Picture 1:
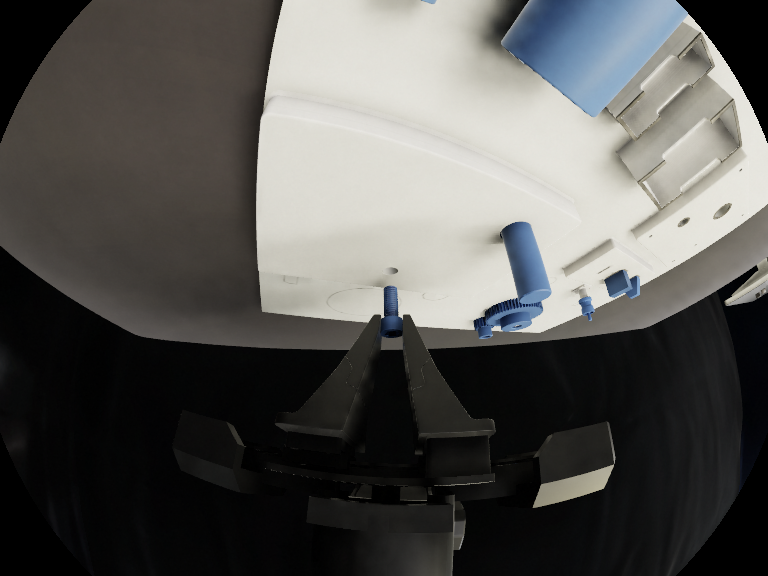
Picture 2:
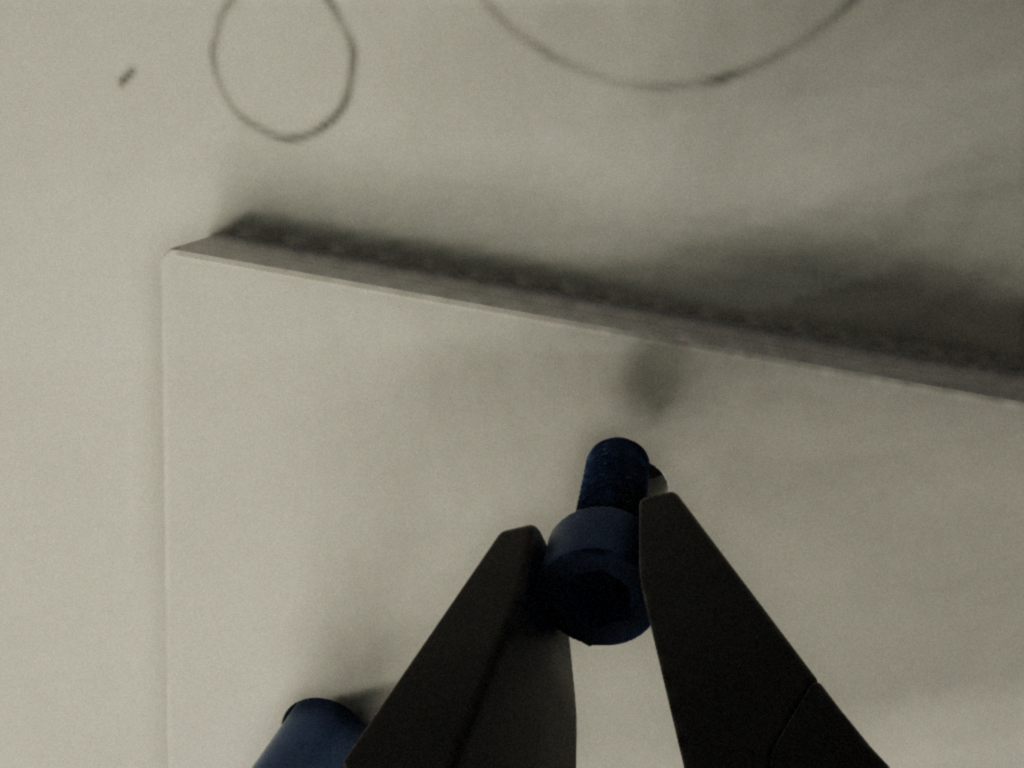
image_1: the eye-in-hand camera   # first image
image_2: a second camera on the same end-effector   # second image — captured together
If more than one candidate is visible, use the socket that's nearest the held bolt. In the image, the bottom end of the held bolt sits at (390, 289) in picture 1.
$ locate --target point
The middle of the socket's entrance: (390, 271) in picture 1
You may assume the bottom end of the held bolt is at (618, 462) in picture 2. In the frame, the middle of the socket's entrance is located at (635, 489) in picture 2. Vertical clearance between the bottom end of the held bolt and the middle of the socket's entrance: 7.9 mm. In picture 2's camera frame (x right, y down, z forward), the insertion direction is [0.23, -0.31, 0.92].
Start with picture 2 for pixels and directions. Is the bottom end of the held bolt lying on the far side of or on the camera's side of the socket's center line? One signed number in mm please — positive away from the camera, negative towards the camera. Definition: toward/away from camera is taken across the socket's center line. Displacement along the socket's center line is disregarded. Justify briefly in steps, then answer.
Picture 2: leading end at (618, 462), socket at (635, 489)
Picture 1: leading end at (390, 289), socket at (390, 271)
Let g be the gap along the axis, d the offset away from picture 2's camera, and s the offset to the right in picture 2
s ≈ -3.2 mm
In picture 2 it looks -2.9 mm out along the axis: 0.43 g + 0.9 d + 0.03 s = -2.9
In picture 1 it looks 10.5 mm out along the axis: 0.88 g - 0.41 d - 0.22 s = 10.5
Solving: g = 7.9 mm, d = -6.9 mm
Final answer: -6.9
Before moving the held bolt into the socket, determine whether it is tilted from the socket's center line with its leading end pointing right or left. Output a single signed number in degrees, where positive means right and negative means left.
-4
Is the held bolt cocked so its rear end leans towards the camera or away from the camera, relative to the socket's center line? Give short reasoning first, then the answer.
If it were straight, the held bolt would be seen about 24° from end-on
It's seen about 30° from end-on
Its rear end leans 30 - 24 = 6° away from the camera, so its leading end points towards the camera
Final answer: away
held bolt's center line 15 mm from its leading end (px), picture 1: (391, 312)
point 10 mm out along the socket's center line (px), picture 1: (390, 287)
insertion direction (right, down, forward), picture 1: [-0.04, -0.91, 0.42]
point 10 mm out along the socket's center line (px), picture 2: (627, 521)
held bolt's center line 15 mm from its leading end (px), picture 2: (608, 526)
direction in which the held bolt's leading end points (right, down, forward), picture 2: [0.18, -0.42, 0.89]
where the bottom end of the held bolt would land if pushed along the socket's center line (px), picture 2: (625, 440)
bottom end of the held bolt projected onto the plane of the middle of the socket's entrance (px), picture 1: (389, 277)
